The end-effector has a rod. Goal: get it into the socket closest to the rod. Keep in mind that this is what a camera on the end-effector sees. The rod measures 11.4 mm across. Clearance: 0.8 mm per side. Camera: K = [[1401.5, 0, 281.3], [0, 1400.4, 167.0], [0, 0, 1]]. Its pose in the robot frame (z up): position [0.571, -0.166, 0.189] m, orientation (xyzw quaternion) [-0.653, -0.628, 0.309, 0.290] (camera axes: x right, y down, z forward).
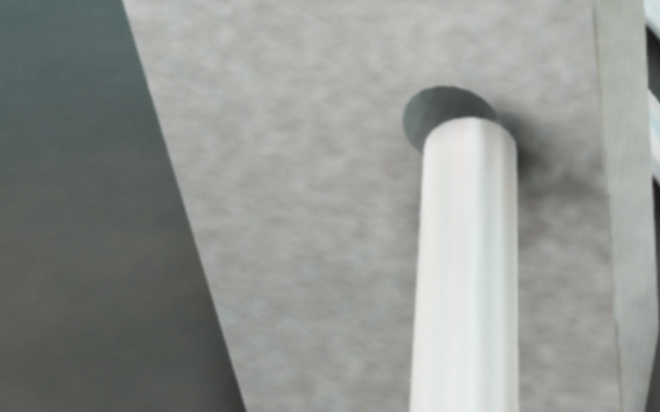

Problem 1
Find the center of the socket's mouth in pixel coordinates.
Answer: (452, 127)
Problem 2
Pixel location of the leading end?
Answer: (470, 149)
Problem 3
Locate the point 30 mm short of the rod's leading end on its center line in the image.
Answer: (465, 343)
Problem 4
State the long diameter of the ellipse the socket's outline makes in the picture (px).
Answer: 103 px
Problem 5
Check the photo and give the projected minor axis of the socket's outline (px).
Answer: 78 px
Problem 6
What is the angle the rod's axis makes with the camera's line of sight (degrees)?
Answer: 46°
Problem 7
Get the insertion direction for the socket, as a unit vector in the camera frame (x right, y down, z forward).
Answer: [0.32, -0.62, 0.72]
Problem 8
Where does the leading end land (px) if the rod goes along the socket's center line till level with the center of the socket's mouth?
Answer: (476, 131)
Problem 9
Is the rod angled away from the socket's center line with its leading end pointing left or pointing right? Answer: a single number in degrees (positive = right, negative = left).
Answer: -13
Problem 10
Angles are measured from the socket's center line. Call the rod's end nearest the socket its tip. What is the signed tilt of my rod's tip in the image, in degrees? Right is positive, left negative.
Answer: -13°
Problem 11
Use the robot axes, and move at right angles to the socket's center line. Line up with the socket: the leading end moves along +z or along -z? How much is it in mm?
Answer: 0.0 mm
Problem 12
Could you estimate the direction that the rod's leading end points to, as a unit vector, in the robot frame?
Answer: [-0.98, 0.13, 0.12]
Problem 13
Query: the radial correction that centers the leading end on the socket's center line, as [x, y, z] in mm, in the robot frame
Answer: [-1.1, -3.0, 0.0]
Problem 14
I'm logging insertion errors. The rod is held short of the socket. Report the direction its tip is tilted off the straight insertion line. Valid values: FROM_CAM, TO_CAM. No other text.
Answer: TO_CAM
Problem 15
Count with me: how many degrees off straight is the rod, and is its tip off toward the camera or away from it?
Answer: 4 degrees, toward the camera.
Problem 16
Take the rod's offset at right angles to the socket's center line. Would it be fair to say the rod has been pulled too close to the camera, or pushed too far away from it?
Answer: pulled
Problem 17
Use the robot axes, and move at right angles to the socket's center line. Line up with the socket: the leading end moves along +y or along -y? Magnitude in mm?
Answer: -y, 3.0 mm
